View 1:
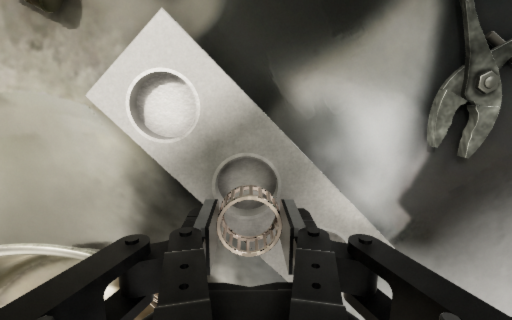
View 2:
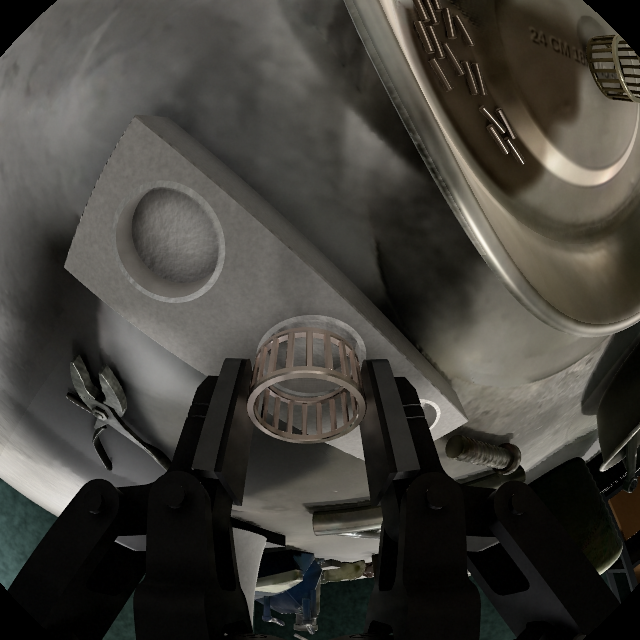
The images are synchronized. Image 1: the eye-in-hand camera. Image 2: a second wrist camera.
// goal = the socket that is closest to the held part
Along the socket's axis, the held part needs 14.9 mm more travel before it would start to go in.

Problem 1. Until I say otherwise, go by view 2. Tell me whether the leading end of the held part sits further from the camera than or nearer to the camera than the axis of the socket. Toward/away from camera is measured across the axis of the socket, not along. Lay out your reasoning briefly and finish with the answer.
View 2: leading end at [306, 368], socket at [311, 360]
View 1: leading end at [249, 212], socket at [246, 186]
Let g be the gap along the axis, d the offset away from view 2's camera, and s the offset to the right in view 2
s ≈ -1.7 mm
In view 2 it looks 2.4 mm out along the axis: 0.68 g + 0.73 d + 0.01 s = 2.4
In view 1 it looks 14.4 mm out along the axis: 0.31 g - 0.95 d + 0.09 s = 14.4
Solving: g = 14.8 mm, d = -10.5 mm
Final answer: Nearer
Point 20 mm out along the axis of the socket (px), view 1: [245, 198]
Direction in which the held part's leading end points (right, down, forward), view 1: [-0.02, -0.22, 0.98]
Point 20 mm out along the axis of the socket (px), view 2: [312, 401]
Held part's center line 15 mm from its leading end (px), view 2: [306, 405]
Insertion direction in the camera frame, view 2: [-0.04, -0.57, 0.82]
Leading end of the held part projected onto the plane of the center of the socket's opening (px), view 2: [306, 339]
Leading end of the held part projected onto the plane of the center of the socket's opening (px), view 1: [249, 203]
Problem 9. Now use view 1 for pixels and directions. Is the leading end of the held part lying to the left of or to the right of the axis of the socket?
Right
